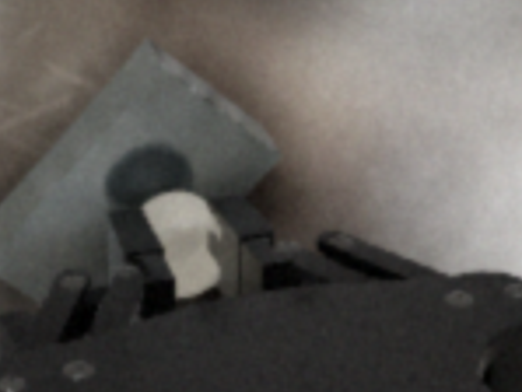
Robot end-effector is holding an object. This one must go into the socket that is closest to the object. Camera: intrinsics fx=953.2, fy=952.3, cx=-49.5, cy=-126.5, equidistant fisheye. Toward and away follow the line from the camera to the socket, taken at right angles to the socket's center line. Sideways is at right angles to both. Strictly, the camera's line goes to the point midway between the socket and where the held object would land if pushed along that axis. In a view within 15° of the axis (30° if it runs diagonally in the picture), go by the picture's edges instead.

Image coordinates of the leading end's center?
(170, 227)
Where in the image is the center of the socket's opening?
(149, 185)
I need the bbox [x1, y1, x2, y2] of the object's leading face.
[127, 189, 212, 264]
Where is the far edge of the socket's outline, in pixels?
(163, 221)
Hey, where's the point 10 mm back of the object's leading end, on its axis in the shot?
(182, 250)
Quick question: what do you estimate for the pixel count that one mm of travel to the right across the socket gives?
4.8
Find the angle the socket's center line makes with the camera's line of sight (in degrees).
29.0
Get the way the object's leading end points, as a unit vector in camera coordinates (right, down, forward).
[-0.03, -0.13, 0.99]
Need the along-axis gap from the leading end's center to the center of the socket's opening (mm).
0.6
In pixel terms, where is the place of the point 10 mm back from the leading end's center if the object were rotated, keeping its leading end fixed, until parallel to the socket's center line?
(179, 251)
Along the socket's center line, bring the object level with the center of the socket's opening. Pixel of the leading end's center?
(170, 226)
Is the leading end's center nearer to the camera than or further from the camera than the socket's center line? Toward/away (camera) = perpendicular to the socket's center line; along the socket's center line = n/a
further
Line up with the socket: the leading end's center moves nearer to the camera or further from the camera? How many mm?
11.6 mm nearer
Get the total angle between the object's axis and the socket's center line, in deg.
3.1
